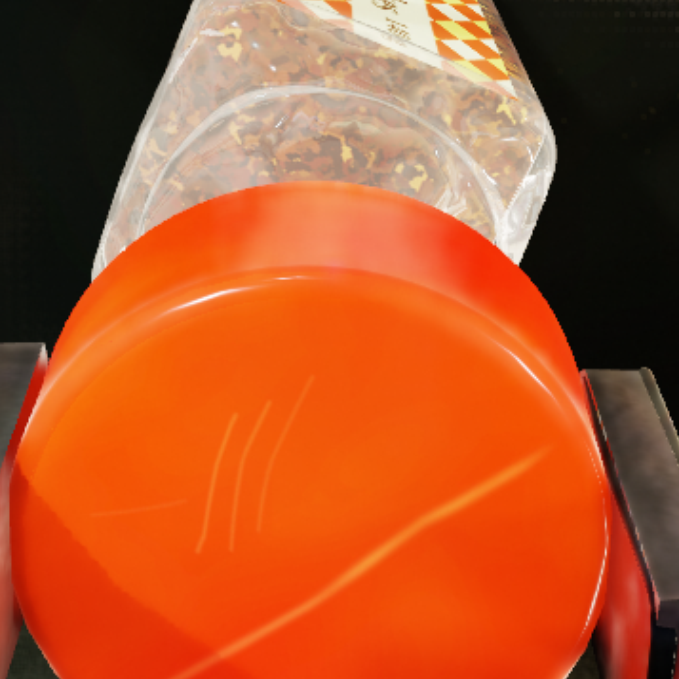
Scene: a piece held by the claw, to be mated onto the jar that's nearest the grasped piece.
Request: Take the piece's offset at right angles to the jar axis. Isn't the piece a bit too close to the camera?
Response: Yes

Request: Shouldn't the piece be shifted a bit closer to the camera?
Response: No

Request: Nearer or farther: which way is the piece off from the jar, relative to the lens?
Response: Nearer
